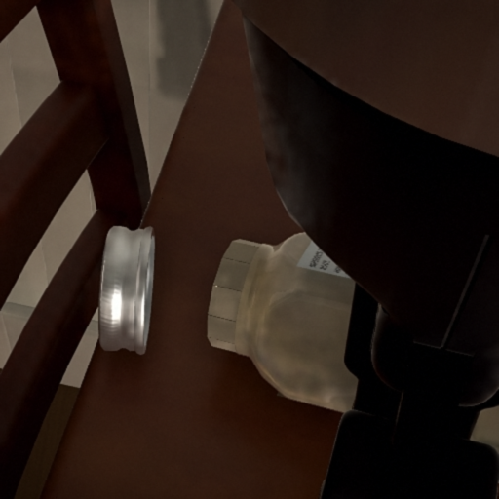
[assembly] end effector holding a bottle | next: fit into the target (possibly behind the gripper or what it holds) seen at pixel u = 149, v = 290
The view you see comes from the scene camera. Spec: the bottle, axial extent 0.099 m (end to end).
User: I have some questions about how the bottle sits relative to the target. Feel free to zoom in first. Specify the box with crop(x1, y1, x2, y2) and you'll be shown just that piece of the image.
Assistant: crop(130, 140, 400, 410)
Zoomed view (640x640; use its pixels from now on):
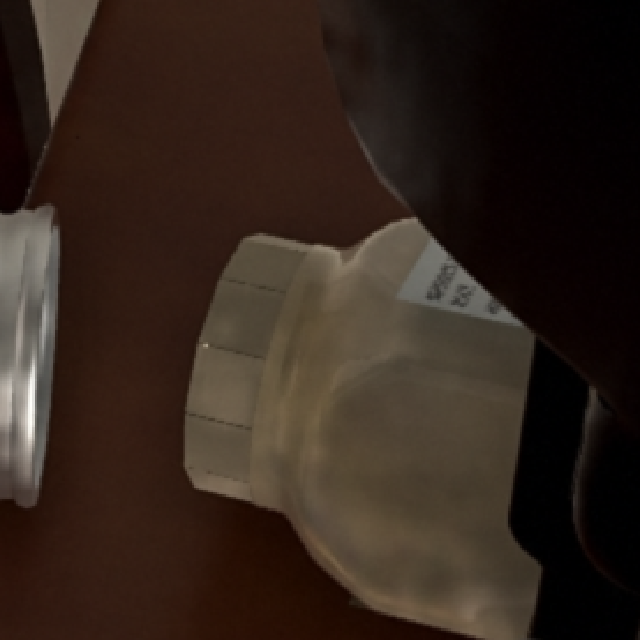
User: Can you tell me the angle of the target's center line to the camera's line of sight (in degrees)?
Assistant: 87
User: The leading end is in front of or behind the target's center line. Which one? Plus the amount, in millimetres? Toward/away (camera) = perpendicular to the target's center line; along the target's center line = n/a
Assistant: Hard to tell from this view: somewhere between 12.0 mm in front and 11.0 mm behind. I'd look again from closer, or from another side.
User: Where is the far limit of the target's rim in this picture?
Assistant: (53, 356)
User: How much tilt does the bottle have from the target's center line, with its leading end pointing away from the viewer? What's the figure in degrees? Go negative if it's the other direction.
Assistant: 16
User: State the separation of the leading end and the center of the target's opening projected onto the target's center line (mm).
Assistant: 24.5
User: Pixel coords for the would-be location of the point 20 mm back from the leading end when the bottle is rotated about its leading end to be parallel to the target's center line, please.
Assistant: (375, 369)
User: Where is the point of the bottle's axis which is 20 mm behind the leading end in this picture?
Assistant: (371, 393)
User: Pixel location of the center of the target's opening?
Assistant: (46, 355)
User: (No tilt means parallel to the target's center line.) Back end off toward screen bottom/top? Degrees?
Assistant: Toward screen bottom, 9°
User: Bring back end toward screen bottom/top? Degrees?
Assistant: Toward screen top, 9°
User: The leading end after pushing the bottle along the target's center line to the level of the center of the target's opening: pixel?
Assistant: (44, 347)
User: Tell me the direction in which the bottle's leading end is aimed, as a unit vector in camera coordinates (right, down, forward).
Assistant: [-0.95, -0.21, 0.22]
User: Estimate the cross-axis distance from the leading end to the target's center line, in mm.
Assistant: 4.2
